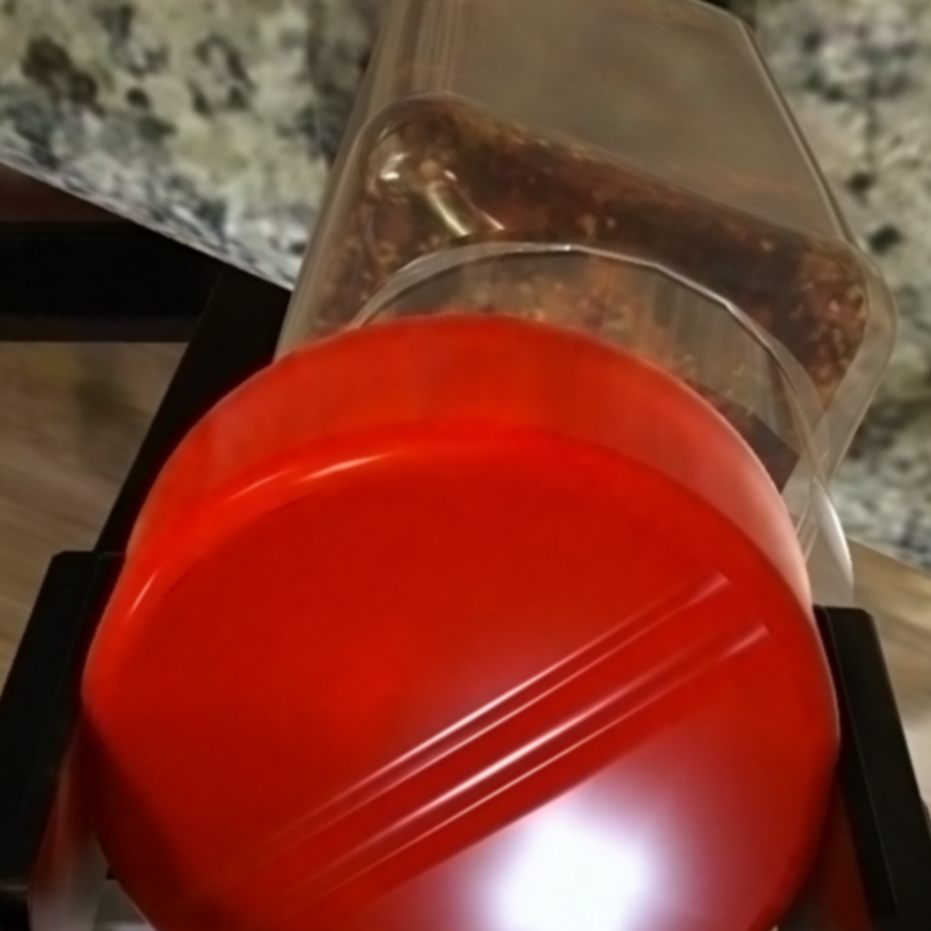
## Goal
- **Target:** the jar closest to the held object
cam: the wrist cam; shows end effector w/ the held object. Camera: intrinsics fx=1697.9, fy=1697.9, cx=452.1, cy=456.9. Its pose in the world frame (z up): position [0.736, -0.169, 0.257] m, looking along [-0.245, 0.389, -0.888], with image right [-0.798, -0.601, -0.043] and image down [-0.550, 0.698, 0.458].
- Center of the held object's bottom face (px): (463, 630)
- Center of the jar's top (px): (552, 623)
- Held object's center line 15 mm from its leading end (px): (458, 730)
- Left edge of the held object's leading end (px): (124, 622)
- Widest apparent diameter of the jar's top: 597 px
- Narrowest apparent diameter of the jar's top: 502 px
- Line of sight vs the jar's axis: 33 deg
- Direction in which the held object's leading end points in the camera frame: [0.03, -0.41, 0.91]
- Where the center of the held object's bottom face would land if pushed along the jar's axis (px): (464, 615)
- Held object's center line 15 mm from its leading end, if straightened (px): (456, 739)
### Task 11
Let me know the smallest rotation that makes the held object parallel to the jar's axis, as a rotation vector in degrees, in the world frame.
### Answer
[-3, -1, 0]
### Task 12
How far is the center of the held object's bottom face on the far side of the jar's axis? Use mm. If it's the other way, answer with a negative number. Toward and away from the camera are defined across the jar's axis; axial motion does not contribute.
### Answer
-0.6
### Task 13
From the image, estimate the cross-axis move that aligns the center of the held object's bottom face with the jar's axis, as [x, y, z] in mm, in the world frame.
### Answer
[-6.4, -4.0, 0.0]
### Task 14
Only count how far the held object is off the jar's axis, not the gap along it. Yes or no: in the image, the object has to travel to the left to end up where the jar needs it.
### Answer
No
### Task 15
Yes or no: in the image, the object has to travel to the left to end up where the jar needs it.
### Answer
No
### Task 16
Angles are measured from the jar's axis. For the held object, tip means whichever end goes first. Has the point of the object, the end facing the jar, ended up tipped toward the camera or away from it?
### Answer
Away from it
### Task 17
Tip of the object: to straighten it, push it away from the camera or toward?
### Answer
Toward
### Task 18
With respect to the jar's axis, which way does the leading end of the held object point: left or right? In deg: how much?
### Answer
1 deg left
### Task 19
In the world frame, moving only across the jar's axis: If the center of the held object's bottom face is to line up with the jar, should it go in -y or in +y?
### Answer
-y
